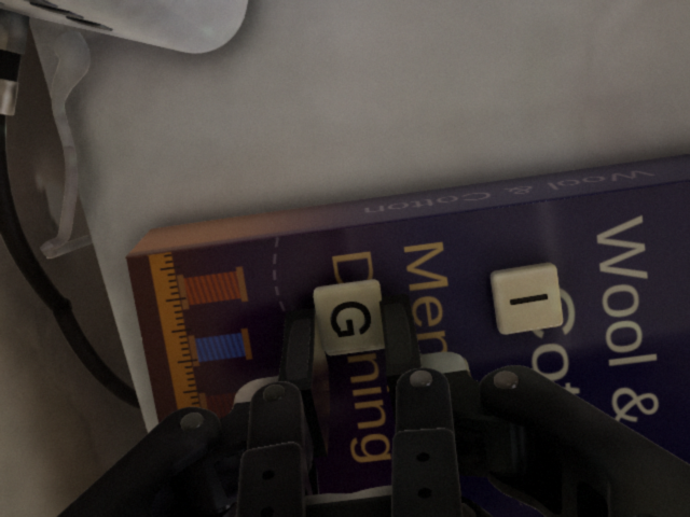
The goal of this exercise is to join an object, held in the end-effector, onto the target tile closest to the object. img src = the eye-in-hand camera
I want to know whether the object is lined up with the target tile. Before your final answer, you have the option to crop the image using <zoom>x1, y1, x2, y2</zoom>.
<zoom>270, 230, 450, 410</zoom>
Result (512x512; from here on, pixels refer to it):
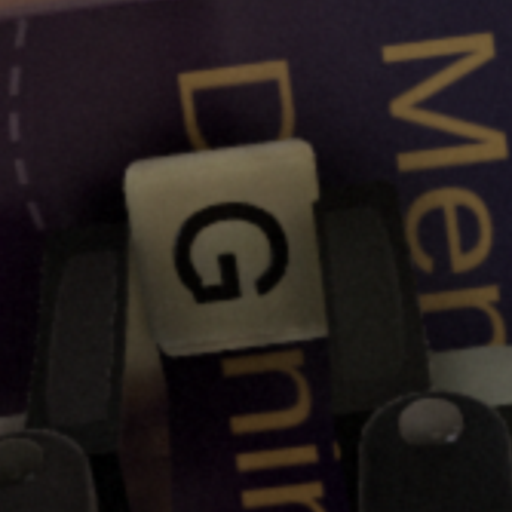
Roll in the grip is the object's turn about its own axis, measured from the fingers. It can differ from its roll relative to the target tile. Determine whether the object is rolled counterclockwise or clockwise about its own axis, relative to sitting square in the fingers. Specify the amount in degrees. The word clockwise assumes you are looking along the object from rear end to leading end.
Clockwise, 0.1 deg
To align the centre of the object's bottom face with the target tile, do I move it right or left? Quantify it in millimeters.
Right, 0.4 mm
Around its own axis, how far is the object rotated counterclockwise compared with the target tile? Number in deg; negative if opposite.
-0.3
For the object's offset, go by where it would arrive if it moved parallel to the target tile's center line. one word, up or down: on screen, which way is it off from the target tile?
up
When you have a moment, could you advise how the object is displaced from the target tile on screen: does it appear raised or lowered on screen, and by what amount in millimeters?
Raised, 4.3 mm
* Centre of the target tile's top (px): (235, 262)
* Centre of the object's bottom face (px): (230, 236)
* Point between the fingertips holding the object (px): (239, 294)
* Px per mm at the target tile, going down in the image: 9.2
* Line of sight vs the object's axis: 19.4 deg
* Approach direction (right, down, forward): [0.04, -0.16, 0.99]
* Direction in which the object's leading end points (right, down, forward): [0.02, -0.26, 0.97]
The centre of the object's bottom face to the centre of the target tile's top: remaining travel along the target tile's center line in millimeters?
Unclear when looking along the axis: probably 0 to 16 mm. A side view would help.
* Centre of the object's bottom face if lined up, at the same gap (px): (234, 277)
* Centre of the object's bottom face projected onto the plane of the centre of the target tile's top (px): (232, 223)
